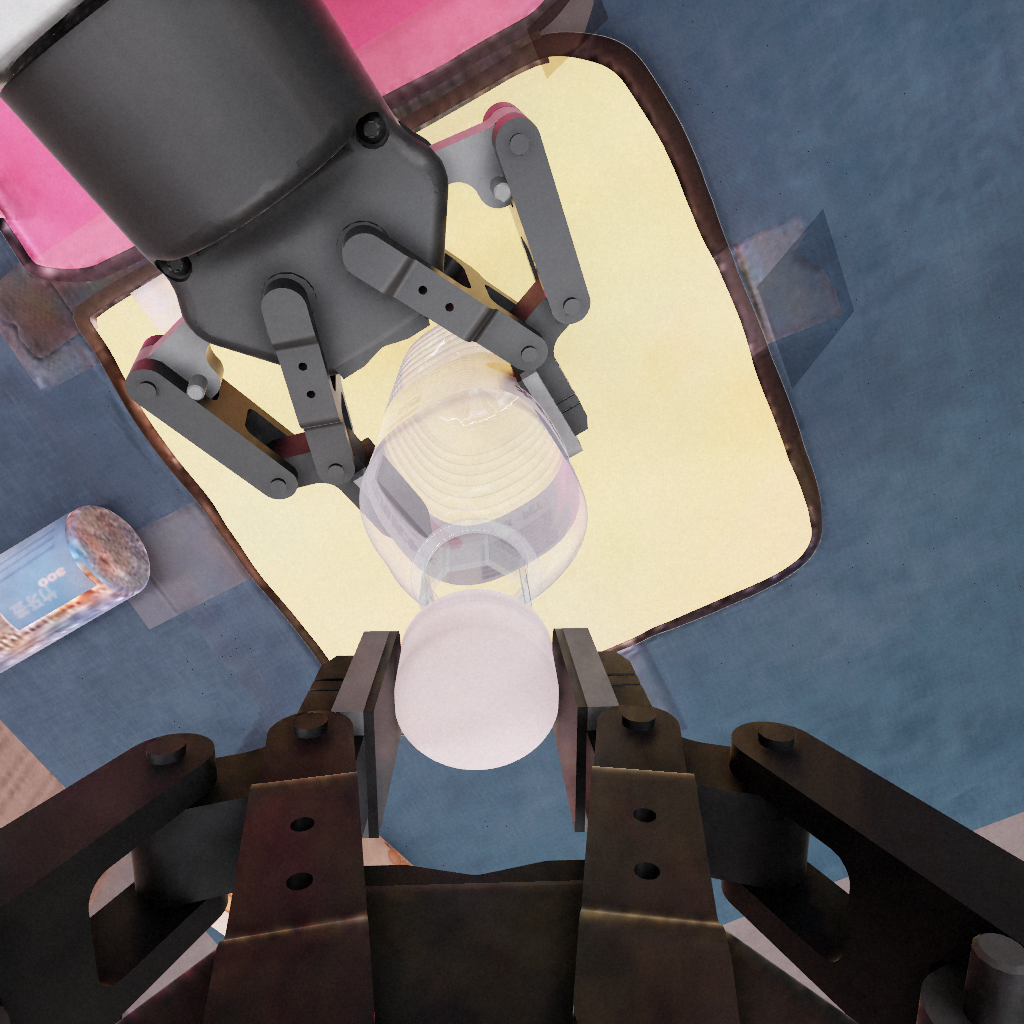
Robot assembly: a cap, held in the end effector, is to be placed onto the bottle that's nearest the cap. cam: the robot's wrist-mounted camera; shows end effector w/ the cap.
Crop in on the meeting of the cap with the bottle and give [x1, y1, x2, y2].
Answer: [320, 470, 620, 770]
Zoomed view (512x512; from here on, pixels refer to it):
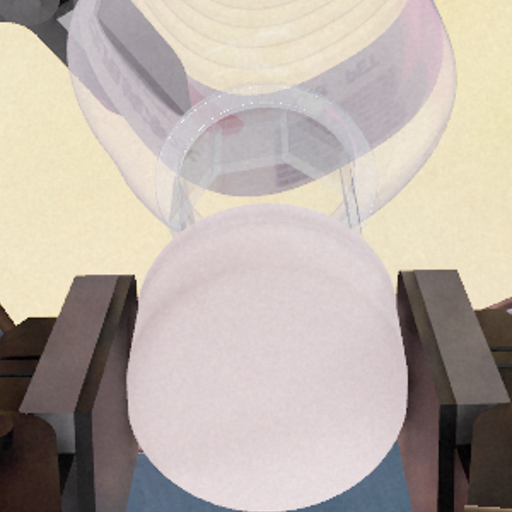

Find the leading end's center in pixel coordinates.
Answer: [267, 319]

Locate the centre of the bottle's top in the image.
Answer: [268, 240]

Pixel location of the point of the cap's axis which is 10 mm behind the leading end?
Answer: [267, 365]

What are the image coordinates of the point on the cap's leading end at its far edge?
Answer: [268, 429]

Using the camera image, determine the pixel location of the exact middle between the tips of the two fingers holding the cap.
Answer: [267, 371]

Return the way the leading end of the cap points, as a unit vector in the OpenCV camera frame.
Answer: [-0.04, -0.36, 0.93]

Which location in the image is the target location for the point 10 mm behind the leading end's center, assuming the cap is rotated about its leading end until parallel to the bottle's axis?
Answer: [268, 368]

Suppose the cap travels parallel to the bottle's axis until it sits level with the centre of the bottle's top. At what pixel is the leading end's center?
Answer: [267, 250]

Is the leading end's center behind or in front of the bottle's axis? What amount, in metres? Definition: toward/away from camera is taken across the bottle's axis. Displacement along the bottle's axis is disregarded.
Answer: Behind, 0.002 m

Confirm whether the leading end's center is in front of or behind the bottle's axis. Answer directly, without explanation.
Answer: Behind

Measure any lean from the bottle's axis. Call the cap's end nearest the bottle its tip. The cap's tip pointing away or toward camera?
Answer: away

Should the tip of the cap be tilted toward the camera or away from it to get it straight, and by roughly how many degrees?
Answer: Toward the camera, 3°
